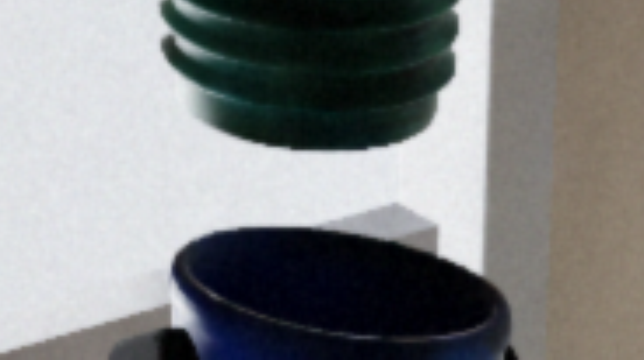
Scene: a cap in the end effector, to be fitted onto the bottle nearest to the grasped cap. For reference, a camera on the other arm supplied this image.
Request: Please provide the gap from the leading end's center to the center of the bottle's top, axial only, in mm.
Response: 16.1
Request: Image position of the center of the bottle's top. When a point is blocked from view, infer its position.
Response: (305, 101)
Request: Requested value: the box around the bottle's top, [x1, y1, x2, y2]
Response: [175, 54, 438, 153]
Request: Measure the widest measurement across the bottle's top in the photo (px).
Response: 264
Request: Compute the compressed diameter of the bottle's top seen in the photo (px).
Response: 97
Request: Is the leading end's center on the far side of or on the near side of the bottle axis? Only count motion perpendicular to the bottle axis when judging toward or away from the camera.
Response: near side
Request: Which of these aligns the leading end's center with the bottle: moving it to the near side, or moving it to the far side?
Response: far side
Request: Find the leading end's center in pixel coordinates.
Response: (338, 280)
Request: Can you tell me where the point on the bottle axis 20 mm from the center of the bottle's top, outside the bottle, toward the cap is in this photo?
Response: (301, 277)
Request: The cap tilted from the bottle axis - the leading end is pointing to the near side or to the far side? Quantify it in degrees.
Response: 8° to the far side
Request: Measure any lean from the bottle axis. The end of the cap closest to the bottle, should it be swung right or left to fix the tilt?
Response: It should be swung left.
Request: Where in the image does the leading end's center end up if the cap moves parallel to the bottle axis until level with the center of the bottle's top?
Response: (341, 132)
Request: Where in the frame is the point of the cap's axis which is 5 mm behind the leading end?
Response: (334, 327)
